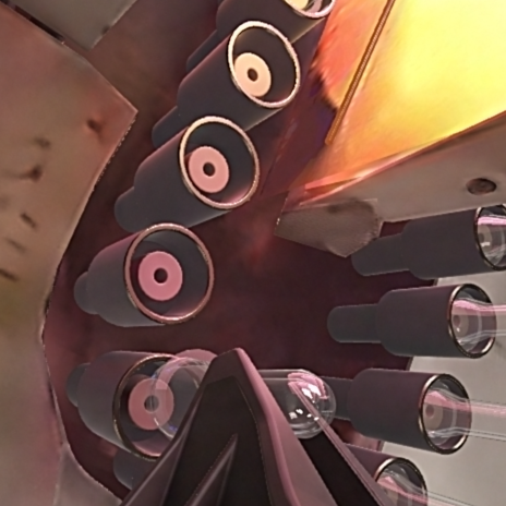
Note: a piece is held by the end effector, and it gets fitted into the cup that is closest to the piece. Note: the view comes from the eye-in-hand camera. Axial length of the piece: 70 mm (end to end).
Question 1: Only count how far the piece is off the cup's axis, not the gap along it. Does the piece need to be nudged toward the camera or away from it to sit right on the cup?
Away from it
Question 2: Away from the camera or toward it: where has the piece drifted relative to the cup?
Toward it
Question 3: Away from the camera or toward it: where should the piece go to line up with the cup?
Away from it
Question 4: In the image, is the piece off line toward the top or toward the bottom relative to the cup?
Toward the top
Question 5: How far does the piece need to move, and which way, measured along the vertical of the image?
4.4 mm toward the bottom
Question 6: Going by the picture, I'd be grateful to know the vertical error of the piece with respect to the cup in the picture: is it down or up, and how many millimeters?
Up, 4.4 mm
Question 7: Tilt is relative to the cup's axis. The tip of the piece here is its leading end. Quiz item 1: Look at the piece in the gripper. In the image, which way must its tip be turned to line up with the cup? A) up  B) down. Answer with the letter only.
A
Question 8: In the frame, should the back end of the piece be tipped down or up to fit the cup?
down
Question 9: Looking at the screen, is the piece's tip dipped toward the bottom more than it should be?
Yes
